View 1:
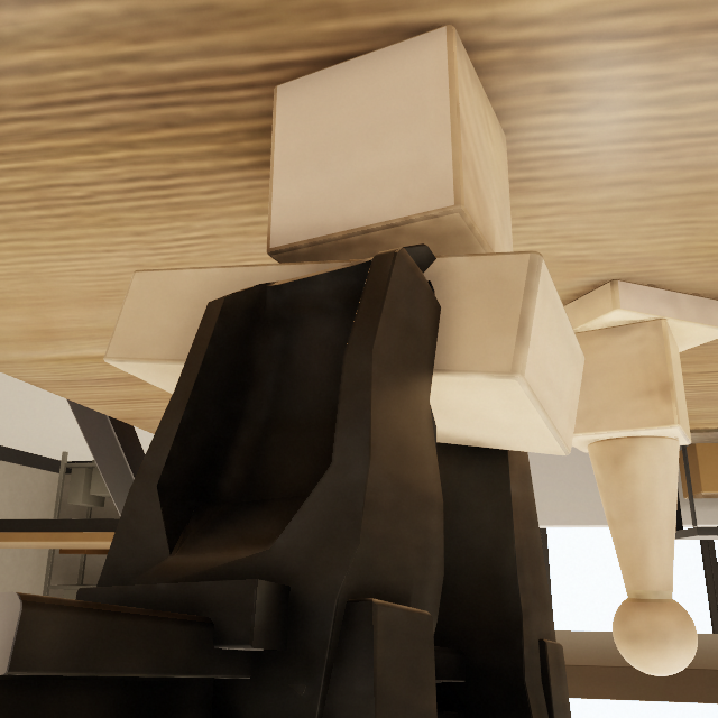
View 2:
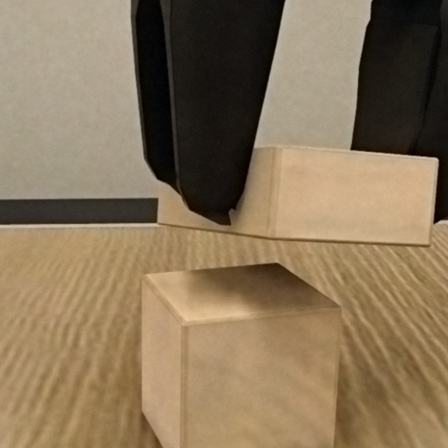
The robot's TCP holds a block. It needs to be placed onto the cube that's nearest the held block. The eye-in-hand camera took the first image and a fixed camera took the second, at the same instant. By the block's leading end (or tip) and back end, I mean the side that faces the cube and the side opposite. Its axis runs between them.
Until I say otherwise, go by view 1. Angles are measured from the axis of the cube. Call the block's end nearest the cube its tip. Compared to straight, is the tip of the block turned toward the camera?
No
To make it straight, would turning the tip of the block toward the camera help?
Yes
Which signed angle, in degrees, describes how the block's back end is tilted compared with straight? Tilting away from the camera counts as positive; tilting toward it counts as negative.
-2°
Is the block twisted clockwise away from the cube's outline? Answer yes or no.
No
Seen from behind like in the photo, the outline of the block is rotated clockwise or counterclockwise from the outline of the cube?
counterclockwise
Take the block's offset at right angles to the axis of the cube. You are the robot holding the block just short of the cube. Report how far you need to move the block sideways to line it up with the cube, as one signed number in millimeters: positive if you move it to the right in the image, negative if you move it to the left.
+6.7 mm
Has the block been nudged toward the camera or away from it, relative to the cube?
Toward it
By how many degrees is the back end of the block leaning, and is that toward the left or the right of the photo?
13°, toward the left.
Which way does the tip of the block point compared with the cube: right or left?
Right
